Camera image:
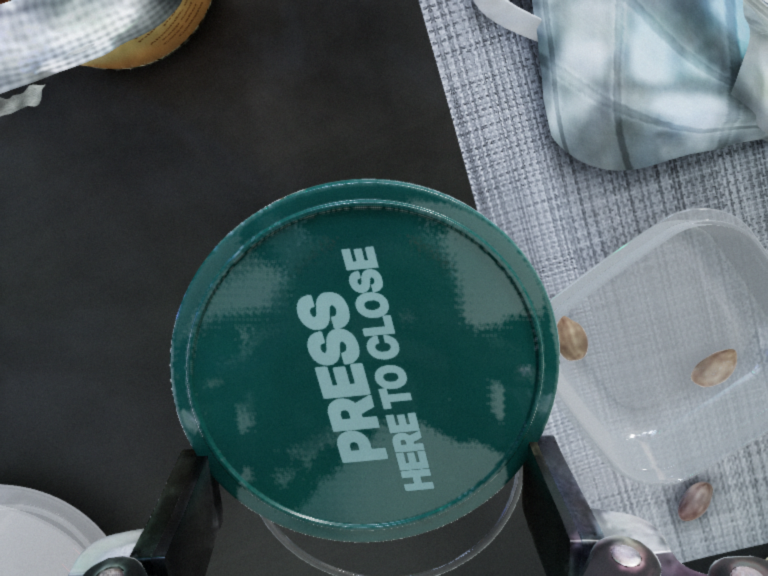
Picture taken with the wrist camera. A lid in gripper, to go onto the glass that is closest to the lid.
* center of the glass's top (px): [384, 466]
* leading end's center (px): [366, 368]
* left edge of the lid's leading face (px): [174, 359]
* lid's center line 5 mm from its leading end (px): [365, 377]
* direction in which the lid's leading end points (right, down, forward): [-0.02, -0.29, 0.96]
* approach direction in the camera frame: [0.02, -0.27, 0.96]
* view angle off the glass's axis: 31 deg
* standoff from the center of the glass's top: 5.5 mm
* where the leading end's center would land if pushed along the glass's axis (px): [367, 359]
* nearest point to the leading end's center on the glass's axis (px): [383, 478]
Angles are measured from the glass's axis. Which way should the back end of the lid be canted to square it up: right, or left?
It should be canted left.
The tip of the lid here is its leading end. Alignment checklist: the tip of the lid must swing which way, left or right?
right
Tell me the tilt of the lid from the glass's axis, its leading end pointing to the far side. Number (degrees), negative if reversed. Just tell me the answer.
-1
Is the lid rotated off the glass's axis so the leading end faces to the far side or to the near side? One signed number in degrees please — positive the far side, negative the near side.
-1
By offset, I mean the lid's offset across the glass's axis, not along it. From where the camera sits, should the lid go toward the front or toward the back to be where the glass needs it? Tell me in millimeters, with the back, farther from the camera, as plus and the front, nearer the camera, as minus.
+28.7 mm
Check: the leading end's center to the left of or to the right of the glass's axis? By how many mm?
left, 5.8 mm
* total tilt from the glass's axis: 2 deg
